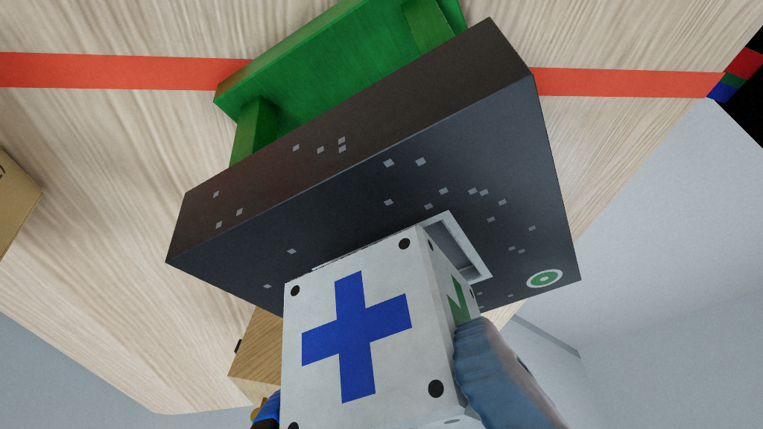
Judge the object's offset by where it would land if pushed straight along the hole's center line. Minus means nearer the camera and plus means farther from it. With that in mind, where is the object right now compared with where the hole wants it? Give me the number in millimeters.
-25 mm
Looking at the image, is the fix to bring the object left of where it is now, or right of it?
The fix is to bring it right.
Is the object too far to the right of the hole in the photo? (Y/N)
N
